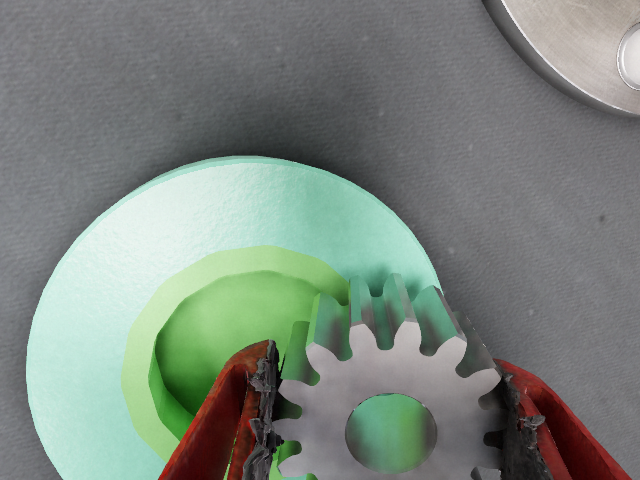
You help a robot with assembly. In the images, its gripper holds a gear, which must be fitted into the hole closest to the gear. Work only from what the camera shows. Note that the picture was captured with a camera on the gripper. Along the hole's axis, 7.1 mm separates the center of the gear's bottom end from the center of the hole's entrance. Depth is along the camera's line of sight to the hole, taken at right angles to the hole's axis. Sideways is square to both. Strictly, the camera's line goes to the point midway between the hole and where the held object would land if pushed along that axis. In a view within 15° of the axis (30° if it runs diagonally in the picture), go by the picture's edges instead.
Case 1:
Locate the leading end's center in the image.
(380, 364)
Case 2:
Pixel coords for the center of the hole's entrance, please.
(257, 370)
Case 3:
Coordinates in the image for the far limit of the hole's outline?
(300, 450)
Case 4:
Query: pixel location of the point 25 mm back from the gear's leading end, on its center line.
(390, 433)
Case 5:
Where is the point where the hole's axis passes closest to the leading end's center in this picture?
(260, 385)
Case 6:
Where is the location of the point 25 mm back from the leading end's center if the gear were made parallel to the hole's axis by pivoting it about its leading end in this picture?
(429, 425)
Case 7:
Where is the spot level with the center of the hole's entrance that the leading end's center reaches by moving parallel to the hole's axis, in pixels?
(370, 351)
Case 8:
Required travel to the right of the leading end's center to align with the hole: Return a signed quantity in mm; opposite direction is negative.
-25
